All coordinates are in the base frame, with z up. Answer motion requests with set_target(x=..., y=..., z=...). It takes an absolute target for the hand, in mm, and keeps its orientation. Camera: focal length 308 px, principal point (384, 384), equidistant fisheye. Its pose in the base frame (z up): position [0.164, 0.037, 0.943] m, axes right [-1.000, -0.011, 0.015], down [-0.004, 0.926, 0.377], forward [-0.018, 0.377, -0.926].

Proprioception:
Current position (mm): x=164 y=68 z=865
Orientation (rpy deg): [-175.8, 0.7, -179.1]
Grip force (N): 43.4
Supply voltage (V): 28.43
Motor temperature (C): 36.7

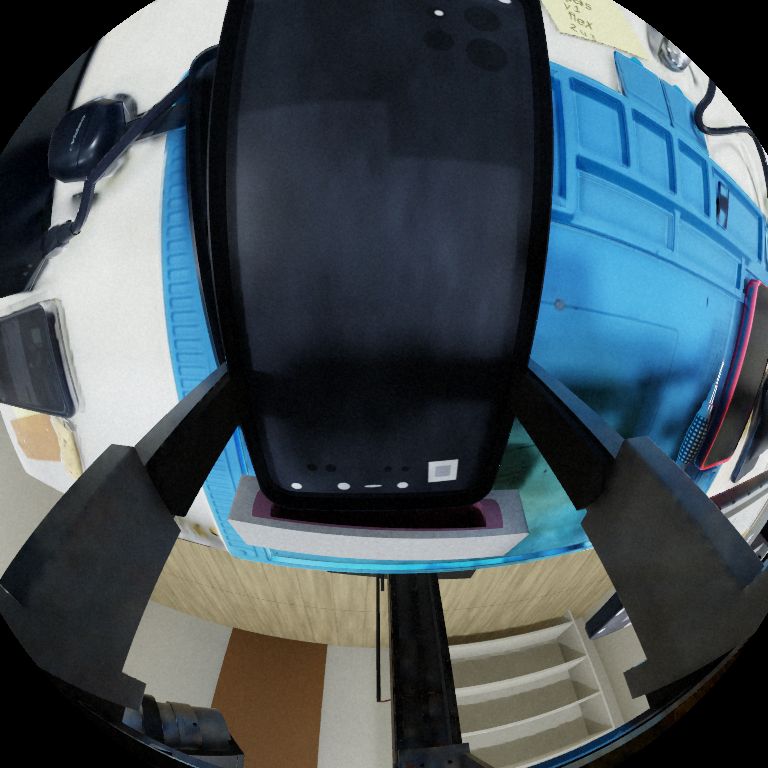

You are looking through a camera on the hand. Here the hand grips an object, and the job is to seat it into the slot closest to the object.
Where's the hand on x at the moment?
164 mm
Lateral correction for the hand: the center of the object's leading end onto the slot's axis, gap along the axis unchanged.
set_target(x=162, y=68, z=865)
